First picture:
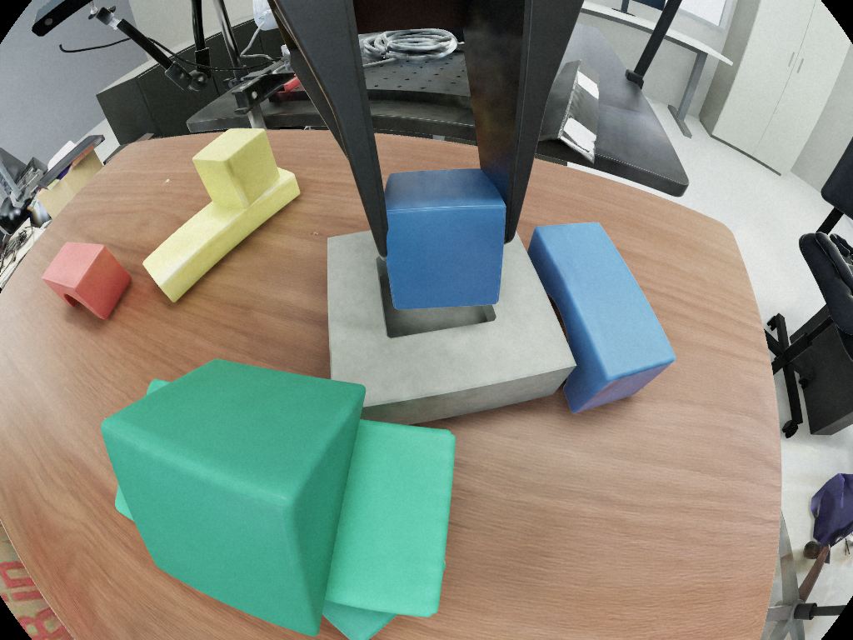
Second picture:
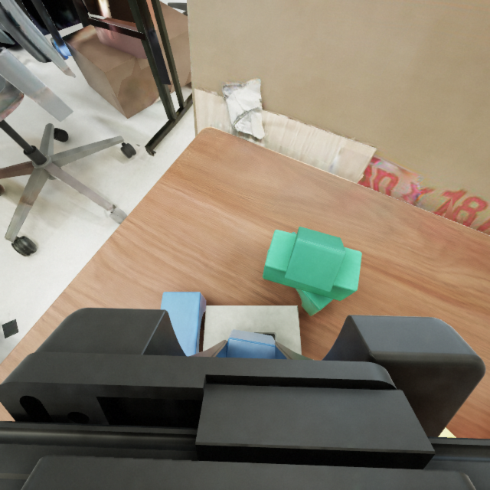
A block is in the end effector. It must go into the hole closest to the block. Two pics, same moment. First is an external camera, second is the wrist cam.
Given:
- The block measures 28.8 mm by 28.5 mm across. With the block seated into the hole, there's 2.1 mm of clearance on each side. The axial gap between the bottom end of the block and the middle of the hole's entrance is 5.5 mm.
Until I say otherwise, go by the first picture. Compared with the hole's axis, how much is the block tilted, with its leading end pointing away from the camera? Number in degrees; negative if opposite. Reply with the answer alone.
-15

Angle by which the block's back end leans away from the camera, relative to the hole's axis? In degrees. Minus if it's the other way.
15

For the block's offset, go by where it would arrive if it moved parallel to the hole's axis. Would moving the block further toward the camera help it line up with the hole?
No

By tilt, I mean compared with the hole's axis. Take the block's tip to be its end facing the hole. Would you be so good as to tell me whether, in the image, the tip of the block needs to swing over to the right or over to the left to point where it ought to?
It needs to swing 3° over to the left.

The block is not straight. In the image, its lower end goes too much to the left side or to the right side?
right

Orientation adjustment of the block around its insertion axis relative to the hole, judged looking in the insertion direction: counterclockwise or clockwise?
counterclockwise

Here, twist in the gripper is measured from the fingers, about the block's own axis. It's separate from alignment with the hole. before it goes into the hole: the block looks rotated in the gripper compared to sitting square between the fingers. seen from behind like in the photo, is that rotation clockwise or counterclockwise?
clockwise

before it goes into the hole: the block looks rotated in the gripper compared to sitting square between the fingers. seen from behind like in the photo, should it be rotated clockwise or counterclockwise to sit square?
counterclockwise
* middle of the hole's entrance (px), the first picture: (432, 285)
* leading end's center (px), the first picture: (443, 278)
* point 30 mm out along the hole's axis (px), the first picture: (432, 211)
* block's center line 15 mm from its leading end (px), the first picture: (442, 233)
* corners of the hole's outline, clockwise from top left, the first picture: (375, 256), (469, 243), (497, 320), (386, 338)
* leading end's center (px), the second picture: (249, 353)
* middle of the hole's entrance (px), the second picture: (253, 357)
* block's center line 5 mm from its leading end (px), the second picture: (249, 355)
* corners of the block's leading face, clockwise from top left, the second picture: (231, 328), (273, 335), (267, 379), (224, 372)
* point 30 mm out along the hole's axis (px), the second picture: (254, 356)
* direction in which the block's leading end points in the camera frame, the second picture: [0.02, 0.16, 0.99]
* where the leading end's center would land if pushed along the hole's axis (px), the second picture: (249, 353)
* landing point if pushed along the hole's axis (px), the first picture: (443, 289)

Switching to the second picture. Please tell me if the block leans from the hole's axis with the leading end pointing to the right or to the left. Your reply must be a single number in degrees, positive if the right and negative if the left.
0

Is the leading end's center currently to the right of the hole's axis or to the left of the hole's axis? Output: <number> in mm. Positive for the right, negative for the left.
-3

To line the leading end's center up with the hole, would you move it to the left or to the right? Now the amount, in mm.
3 mm right
